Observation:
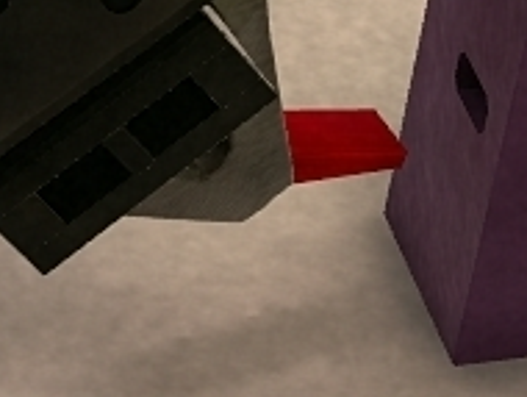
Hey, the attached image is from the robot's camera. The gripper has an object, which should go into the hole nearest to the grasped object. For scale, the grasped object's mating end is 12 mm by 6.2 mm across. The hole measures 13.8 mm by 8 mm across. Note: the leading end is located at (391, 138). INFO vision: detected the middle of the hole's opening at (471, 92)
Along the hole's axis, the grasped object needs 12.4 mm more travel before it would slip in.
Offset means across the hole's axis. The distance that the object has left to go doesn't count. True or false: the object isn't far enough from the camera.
False
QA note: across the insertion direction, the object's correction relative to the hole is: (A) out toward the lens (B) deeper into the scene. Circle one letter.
A
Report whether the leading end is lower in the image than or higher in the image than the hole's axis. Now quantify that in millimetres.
6 mm lower
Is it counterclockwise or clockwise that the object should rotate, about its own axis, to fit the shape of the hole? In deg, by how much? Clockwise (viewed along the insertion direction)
2 degrees clockwise
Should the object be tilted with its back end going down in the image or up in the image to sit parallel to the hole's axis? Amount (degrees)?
1 degree down
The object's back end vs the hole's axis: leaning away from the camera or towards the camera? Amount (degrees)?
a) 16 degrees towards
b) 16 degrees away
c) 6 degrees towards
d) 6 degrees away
a
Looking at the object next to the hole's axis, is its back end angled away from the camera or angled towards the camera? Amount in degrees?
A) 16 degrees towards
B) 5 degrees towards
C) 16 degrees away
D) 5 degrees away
A
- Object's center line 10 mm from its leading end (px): (338, 142)
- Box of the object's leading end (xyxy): [371, 108, 411, 168]
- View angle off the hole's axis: 69 degrees
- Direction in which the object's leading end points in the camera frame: [0.82, -0.03, 0.58]
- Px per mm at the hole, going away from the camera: 2.2
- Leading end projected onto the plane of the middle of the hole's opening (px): (465, 131)
